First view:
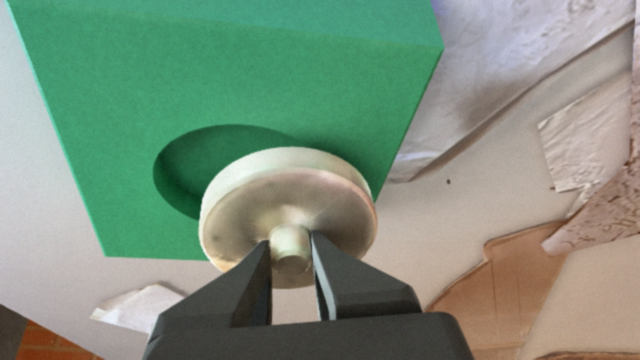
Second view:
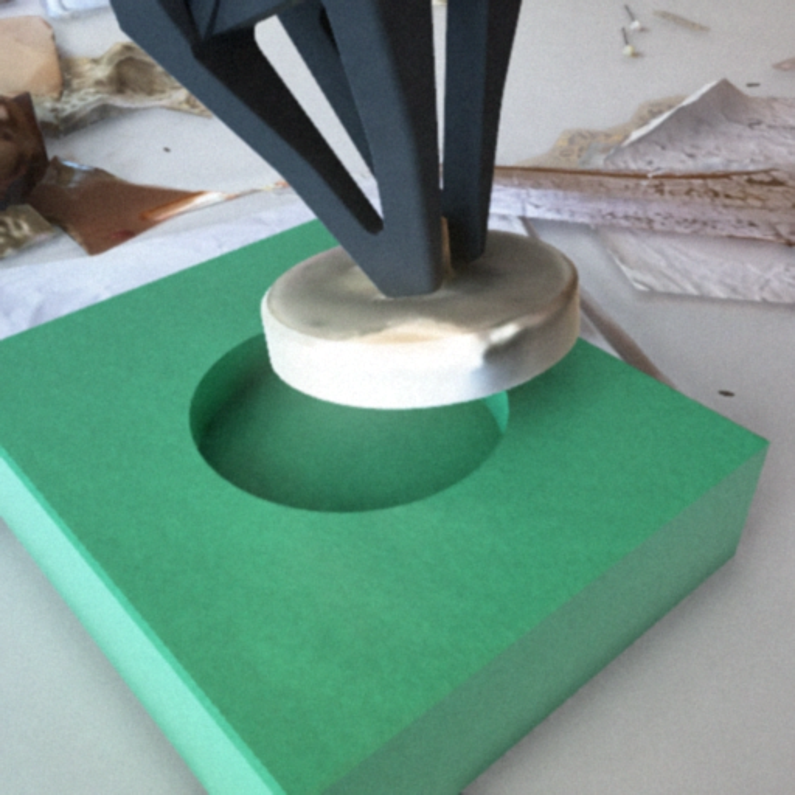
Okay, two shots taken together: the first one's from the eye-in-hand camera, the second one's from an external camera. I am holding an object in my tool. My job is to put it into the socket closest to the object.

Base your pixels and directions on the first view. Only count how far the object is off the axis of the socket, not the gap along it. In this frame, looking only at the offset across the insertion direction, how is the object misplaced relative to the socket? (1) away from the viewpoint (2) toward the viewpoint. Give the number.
1

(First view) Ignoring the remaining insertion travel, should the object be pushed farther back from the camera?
No.

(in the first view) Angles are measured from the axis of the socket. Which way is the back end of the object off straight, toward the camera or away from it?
Toward the camera, by 11°.

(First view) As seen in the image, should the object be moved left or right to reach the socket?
Left

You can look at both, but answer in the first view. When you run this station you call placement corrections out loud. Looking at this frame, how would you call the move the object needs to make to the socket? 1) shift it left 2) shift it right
1

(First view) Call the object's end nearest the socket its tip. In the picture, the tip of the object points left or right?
left
